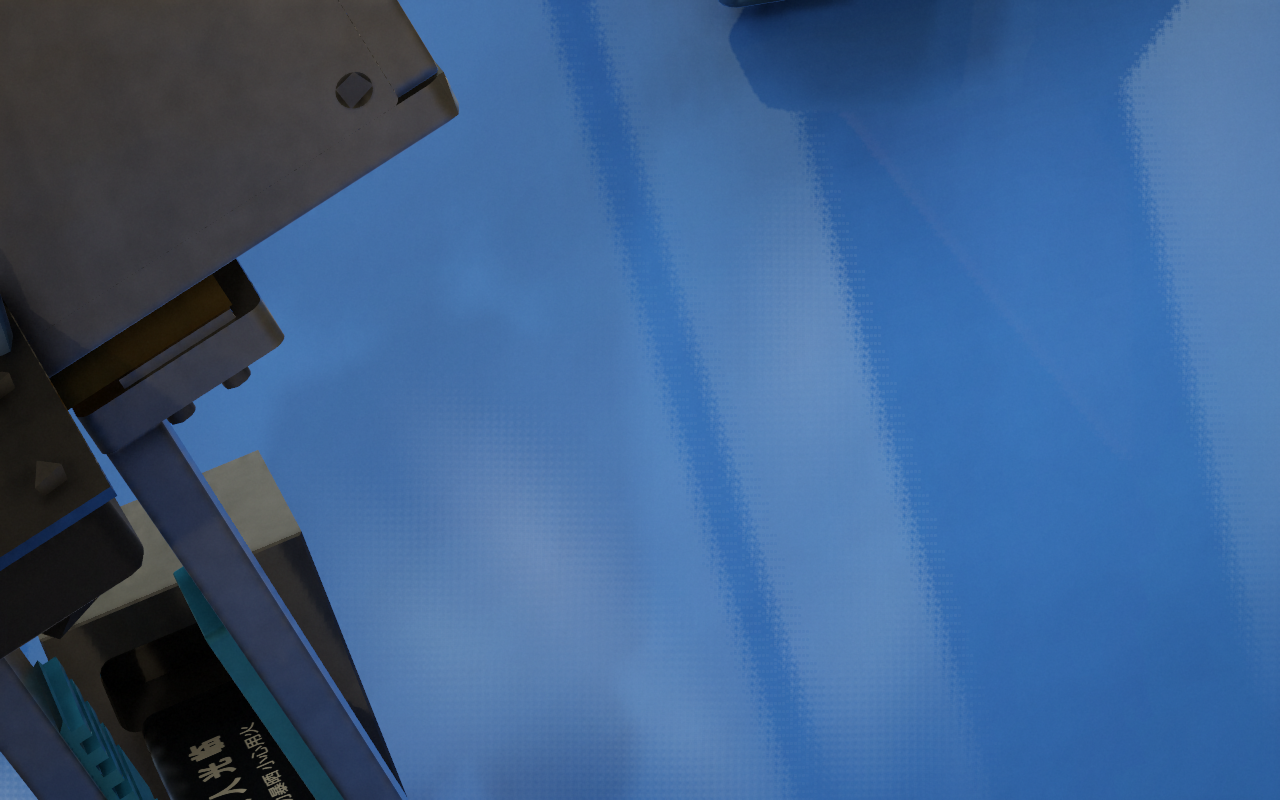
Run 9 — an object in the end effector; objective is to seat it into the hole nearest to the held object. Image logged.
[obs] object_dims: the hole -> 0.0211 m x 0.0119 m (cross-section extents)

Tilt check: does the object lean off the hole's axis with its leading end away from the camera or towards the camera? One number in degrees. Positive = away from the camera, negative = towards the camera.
-12

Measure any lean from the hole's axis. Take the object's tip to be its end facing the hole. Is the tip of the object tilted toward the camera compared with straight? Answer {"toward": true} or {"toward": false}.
{"toward": true}

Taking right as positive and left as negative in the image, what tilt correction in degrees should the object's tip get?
2°

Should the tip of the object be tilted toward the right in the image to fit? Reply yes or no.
yes

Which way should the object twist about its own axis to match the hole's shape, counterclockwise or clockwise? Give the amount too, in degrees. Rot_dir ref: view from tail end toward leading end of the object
0°

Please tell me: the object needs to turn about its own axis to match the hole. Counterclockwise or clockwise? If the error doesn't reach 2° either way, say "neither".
neither

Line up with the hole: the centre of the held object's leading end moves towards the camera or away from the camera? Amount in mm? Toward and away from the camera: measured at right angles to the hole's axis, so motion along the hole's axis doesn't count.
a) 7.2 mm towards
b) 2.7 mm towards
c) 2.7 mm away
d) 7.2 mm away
a

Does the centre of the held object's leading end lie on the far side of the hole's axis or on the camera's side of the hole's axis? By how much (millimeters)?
7.2 mm to the far side

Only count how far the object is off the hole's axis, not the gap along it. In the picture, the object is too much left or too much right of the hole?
Too much right

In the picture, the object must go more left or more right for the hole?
More left

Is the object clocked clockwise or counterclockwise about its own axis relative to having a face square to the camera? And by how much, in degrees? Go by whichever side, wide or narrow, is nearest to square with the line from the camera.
4° clockwise

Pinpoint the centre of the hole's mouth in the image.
[179, 672]

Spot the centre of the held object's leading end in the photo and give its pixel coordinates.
[213, 719]

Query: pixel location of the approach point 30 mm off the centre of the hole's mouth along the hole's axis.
[211, 749]

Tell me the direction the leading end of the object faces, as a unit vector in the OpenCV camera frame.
[-0.33, -0.45, 0.83]

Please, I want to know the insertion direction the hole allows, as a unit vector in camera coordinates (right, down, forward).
[-0.23, -0.29, 0.93]

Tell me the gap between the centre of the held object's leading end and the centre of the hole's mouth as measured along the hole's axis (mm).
3.1

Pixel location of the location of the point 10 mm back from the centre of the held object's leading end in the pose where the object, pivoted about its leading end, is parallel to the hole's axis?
[224, 744]

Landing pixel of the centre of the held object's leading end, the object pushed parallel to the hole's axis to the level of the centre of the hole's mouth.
[209, 711]

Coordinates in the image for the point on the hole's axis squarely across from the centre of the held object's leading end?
[183, 680]

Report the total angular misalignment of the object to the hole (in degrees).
12
